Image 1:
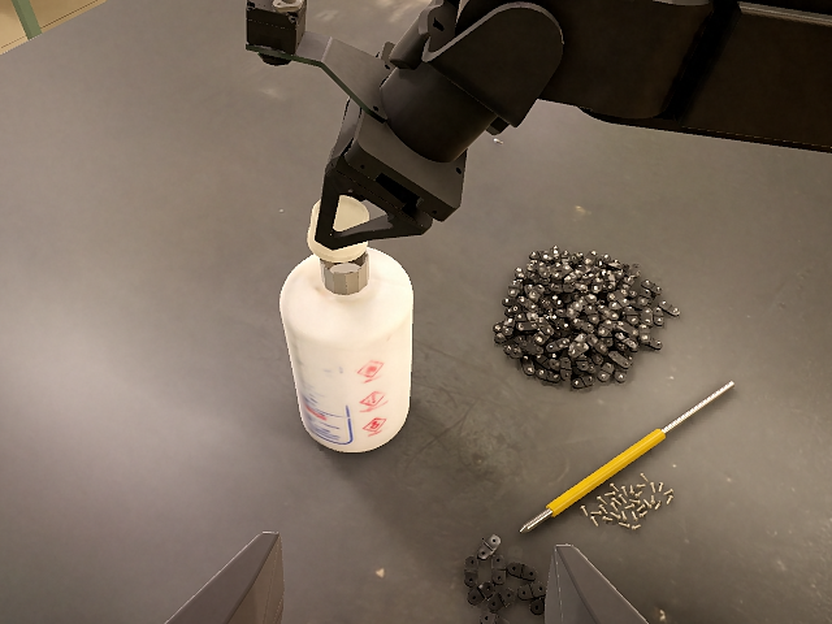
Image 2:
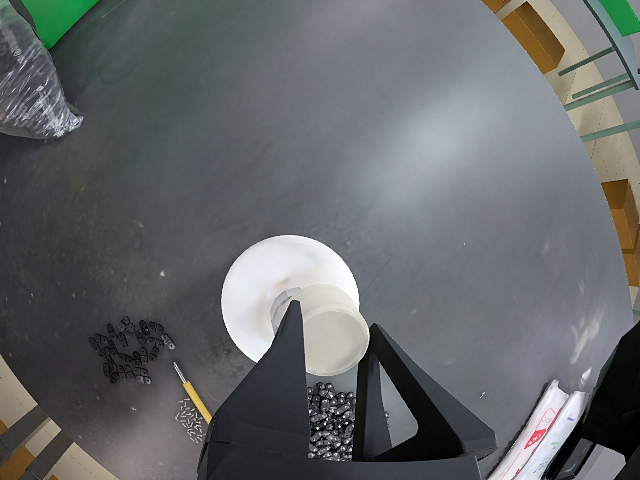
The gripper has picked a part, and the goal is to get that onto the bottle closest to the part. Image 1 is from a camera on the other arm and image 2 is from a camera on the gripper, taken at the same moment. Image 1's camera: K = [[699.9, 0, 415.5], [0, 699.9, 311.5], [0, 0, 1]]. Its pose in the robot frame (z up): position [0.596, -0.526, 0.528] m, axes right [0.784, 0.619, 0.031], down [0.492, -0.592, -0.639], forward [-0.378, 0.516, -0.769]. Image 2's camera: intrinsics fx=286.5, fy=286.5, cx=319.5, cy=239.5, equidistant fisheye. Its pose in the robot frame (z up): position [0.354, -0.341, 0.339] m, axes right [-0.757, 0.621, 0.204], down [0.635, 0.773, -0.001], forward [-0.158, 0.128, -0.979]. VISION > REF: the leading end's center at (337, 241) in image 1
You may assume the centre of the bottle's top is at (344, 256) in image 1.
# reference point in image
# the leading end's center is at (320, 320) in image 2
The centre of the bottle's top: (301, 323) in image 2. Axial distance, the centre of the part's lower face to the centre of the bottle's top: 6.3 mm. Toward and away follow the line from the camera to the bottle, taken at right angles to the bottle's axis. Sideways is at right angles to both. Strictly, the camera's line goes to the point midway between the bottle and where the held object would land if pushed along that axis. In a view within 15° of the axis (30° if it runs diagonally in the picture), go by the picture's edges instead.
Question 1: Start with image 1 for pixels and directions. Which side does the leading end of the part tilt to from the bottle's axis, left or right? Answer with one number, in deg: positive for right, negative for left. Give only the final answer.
-8
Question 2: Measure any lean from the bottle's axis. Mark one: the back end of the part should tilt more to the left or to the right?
left
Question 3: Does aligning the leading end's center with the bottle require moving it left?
no
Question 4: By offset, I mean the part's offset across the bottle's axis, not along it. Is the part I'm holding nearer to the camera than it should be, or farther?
It's farther than it should be.
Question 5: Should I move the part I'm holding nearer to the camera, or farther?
I should move it nearer.
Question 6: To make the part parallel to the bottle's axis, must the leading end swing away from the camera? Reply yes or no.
no
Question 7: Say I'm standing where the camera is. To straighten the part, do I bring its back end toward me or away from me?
Away
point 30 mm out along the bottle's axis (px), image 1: (341, 223)
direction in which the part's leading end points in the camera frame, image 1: [-0.18, 0.62, 0.77]
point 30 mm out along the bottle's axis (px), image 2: (311, 342)
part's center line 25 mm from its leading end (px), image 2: (329, 343)
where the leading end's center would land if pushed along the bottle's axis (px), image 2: (318, 317)
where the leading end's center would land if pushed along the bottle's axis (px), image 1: (338, 248)
